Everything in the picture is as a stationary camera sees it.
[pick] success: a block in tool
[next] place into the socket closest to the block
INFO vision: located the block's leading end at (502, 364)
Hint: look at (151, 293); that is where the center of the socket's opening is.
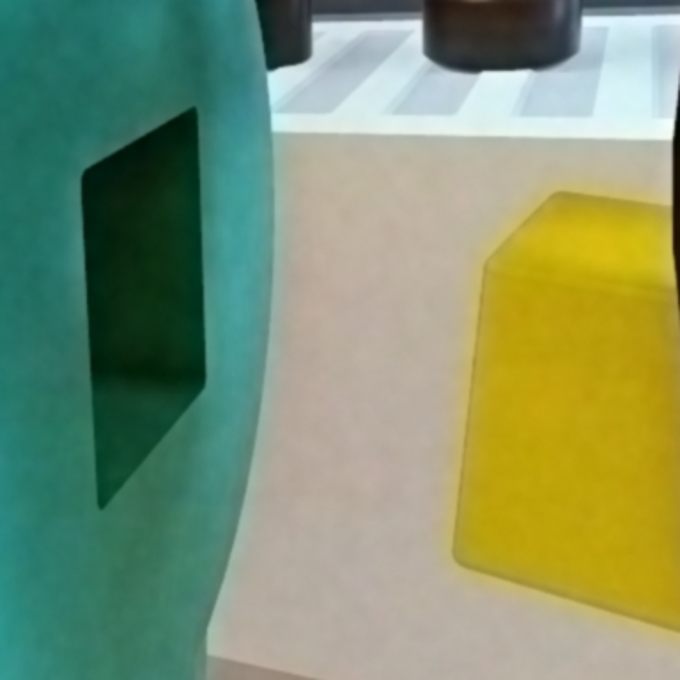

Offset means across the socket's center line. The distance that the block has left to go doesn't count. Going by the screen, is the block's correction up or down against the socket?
The correction is up on the screen.
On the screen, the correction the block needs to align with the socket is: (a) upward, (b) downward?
(a) upward
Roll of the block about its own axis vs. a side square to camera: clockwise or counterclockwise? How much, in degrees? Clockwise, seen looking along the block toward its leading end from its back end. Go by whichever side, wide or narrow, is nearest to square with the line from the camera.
counterclockwise, 20.1°
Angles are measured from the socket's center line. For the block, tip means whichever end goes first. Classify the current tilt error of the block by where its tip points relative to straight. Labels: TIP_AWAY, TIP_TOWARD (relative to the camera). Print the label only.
TIP_AWAY
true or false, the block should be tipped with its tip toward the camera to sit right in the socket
true
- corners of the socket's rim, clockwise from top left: (79, 172), (197, 104), (206, 385), (98, 515)
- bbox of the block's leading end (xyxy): [446, 187, 551, 568]
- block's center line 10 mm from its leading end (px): (625, 390)
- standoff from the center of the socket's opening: 33.5 mm
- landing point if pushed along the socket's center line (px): (153, 328)
